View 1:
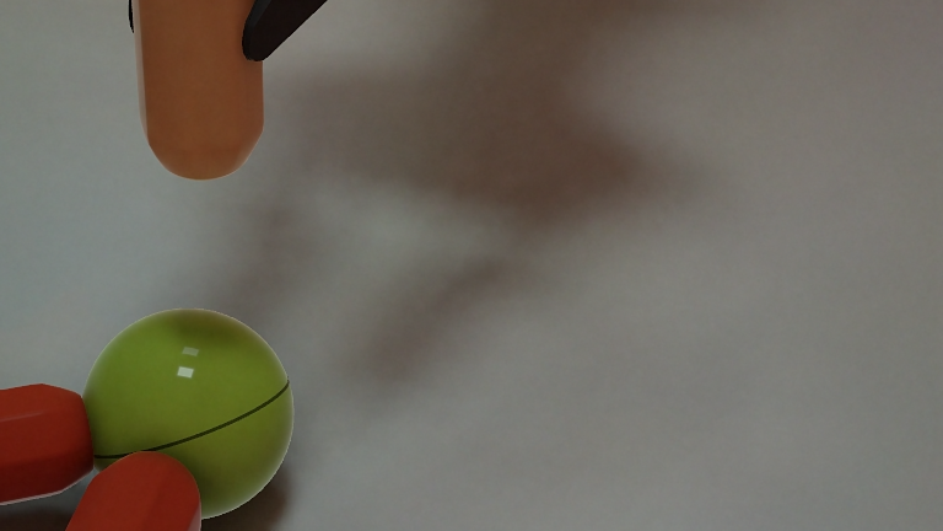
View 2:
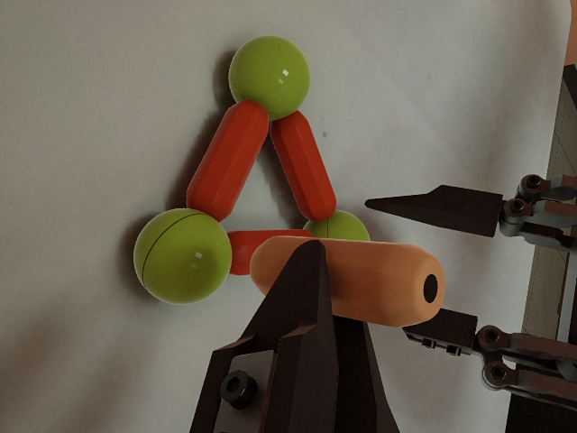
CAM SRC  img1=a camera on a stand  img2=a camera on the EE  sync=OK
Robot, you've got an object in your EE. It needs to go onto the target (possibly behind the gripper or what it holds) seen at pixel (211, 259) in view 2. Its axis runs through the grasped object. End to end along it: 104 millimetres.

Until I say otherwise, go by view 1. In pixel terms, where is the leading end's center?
(210, 302)
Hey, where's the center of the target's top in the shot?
(185, 329)
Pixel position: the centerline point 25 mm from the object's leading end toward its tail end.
(204, 167)
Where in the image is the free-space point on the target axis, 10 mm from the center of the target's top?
(183, 278)
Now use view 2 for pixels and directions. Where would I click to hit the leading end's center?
(210, 258)
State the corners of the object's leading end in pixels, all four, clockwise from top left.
(183, 226), (236, 226), (234, 288), (181, 293)
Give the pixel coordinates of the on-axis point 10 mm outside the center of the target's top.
(229, 260)
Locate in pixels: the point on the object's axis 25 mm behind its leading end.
(262, 265)
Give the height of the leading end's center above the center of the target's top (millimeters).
5 mm
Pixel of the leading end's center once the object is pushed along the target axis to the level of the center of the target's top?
(201, 257)
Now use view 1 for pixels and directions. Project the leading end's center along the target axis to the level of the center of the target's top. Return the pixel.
(211, 327)
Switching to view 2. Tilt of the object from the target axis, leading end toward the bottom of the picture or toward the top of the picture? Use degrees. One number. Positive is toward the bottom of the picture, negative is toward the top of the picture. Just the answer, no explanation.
-1.1
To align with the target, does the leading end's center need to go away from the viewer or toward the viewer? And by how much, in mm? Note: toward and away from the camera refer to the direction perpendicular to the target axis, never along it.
away, 4 mm
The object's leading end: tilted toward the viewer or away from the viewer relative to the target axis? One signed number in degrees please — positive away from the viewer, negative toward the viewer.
-1.0
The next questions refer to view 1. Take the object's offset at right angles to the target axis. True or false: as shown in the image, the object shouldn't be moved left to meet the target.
False
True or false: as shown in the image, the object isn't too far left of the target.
True
